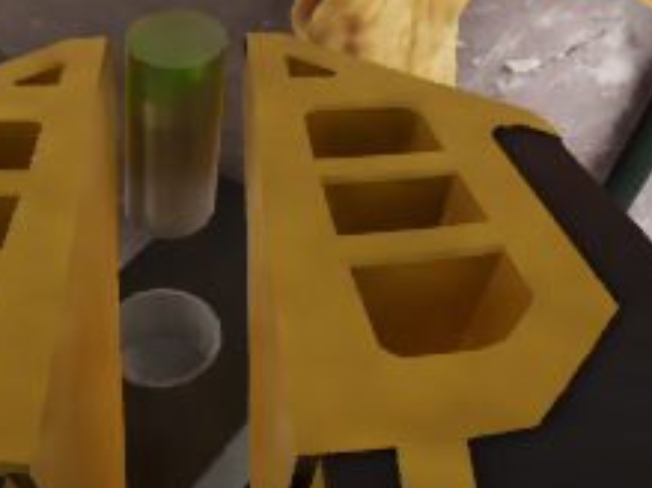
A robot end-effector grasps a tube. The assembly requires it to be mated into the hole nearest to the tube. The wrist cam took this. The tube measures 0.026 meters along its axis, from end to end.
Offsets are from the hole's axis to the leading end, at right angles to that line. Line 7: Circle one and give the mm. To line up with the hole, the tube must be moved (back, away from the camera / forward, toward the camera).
Forward, toward the camera, 4.5 mm
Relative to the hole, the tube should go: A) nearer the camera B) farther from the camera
A
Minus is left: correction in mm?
-0.8 mm
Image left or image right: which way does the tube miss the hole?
Image right
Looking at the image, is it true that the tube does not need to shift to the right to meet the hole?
Yes
